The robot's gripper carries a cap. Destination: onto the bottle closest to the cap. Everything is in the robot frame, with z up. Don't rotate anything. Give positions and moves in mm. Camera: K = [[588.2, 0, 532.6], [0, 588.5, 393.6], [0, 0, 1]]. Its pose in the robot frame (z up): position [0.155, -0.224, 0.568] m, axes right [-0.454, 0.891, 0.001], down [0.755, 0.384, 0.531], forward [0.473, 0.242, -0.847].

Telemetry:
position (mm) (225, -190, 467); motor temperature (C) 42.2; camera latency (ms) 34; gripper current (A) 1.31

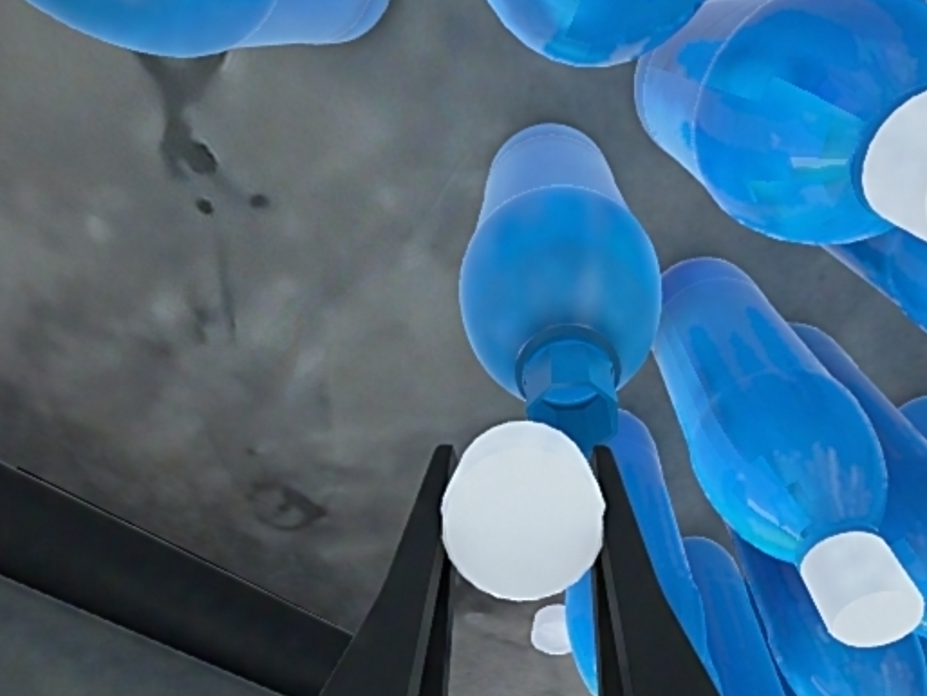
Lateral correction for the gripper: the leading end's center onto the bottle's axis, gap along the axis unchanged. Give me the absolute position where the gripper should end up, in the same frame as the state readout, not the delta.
(220, -179, 467)
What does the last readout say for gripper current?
1.31 A
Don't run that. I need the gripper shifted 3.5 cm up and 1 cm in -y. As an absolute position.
(225, -200, 502)
